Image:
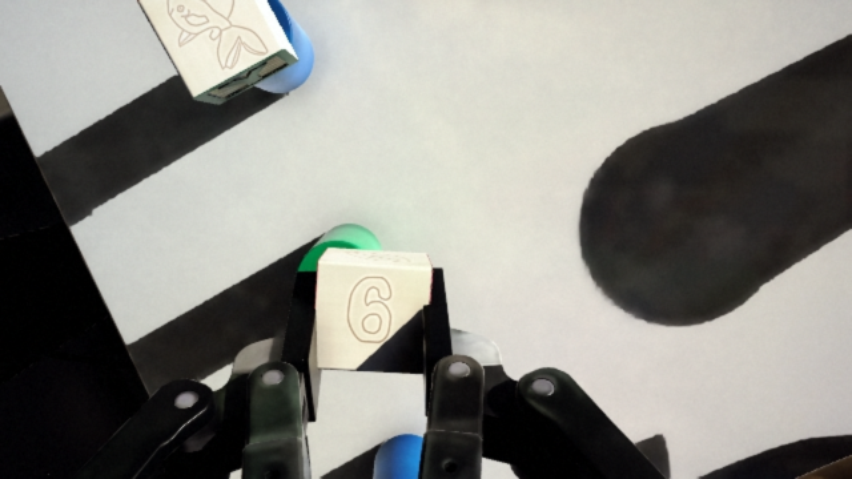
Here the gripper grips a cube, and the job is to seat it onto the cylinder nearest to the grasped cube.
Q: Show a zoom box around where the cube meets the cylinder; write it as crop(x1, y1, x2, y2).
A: crop(240, 140, 530, 430)
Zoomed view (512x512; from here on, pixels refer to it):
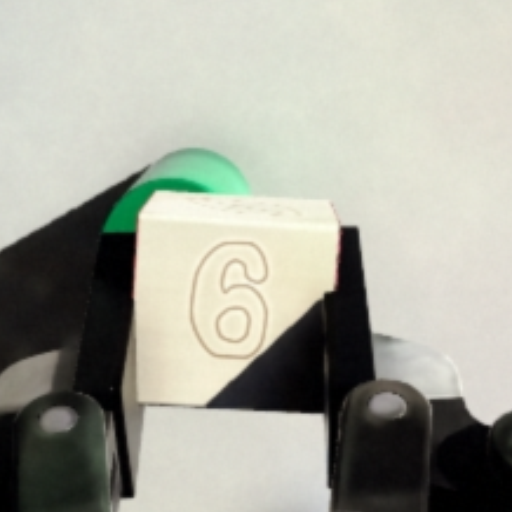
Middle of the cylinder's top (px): (170, 253)
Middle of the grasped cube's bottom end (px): (237, 278)
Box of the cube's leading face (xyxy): [144, 189, 330, 365]
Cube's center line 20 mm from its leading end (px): (234, 302)
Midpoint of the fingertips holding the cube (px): (232, 277)
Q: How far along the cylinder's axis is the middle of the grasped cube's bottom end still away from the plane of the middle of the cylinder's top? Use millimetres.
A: Hard to tell from nearly end-on: about 6 to 30 mm. A look from the side would settle it.
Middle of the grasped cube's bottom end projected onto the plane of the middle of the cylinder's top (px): (241, 252)
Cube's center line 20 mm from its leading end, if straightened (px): (232, 306)
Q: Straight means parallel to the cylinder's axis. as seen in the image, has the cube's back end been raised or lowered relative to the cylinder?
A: it's been raised.
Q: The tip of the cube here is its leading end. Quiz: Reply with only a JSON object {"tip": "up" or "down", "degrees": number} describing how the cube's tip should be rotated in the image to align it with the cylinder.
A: {"tip": "up", "degrees": 1.7}
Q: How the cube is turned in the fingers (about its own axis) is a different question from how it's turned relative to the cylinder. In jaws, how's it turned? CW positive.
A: +5.0°
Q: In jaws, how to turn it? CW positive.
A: -5.0°
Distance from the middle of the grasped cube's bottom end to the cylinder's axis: 13.6 mm
